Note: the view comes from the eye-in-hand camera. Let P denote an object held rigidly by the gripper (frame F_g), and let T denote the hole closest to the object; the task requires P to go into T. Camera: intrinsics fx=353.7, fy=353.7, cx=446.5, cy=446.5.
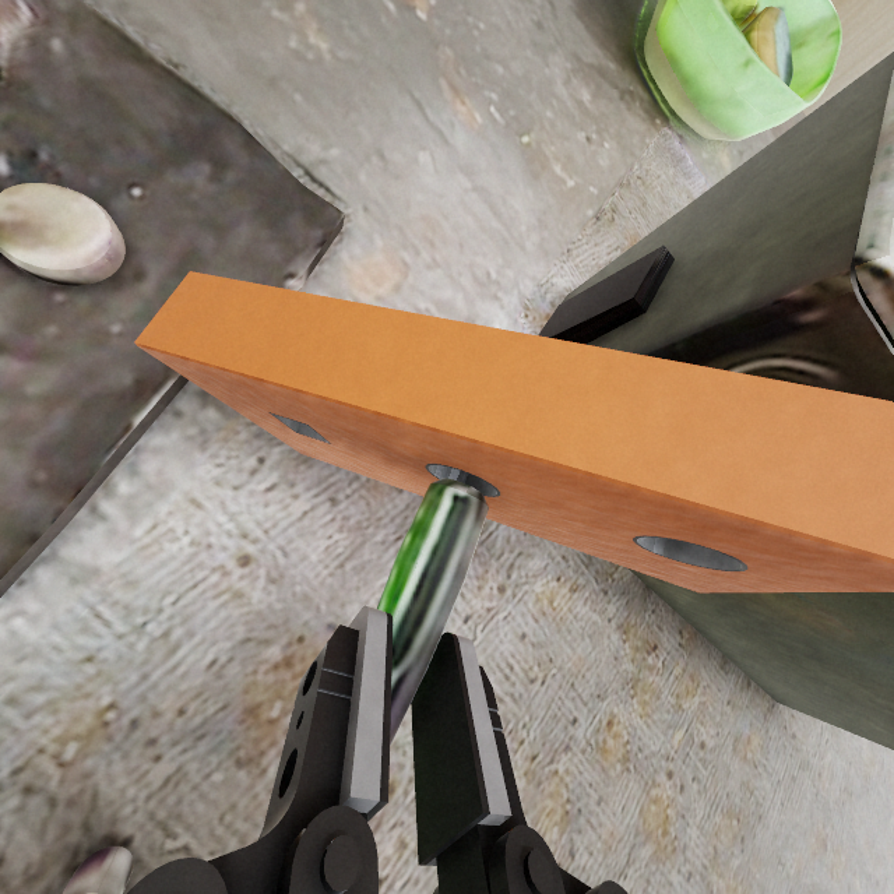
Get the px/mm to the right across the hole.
3.1
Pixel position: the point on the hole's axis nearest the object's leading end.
(459, 488)
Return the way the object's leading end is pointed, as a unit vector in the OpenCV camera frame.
[0.38, -0.88, 0.29]
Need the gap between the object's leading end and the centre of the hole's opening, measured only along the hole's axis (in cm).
0.27 cm
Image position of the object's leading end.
(462, 487)
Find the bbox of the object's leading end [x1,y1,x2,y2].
[437, 476, 488, 499]
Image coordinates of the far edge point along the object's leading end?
(460, 492)
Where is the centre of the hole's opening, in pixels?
(462, 481)
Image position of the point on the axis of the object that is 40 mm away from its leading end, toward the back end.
(409, 619)
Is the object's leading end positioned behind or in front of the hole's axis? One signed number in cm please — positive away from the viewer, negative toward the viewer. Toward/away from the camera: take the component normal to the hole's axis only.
-0.30
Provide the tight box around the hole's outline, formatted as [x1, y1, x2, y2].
[428, 464, 497, 495]
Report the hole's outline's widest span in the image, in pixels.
74 px
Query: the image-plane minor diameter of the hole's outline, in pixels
17 px
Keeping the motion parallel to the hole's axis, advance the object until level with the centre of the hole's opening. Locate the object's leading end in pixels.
(465, 479)
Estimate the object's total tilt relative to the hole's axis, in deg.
1°
